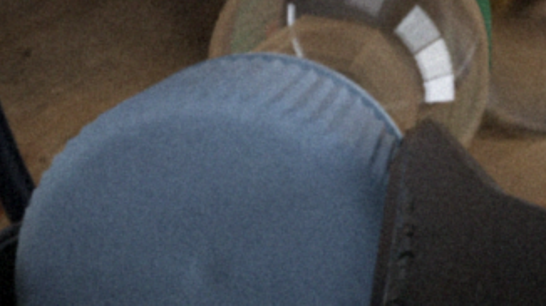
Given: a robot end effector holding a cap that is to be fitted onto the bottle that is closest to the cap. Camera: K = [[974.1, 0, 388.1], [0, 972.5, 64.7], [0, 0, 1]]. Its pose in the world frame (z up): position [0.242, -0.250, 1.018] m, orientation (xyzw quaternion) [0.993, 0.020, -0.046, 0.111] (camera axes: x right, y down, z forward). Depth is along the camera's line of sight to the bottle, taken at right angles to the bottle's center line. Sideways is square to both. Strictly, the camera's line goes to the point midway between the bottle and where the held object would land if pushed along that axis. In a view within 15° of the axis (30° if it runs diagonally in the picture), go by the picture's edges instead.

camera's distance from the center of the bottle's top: 11.5 cm

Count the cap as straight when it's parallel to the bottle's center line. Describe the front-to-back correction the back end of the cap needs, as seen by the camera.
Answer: Leaning away from the camera
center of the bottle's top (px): (296, 153)
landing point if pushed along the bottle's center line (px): (297, 154)

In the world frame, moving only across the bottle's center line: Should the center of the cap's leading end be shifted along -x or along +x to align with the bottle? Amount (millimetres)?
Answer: 0 mm
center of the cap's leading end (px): (263, 209)

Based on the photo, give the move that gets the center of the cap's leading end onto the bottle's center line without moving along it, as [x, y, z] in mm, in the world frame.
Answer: [-0.1, 0.1, 0.0]

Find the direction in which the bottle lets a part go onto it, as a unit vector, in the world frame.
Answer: [0.00, 0.00, -1.00]
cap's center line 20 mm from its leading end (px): (215, 278)
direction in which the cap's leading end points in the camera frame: [0.06, -0.12, 0.99]

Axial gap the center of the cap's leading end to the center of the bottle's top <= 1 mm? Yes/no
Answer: no

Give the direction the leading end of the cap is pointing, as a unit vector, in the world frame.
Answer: [-0.03, -0.10, -0.99]
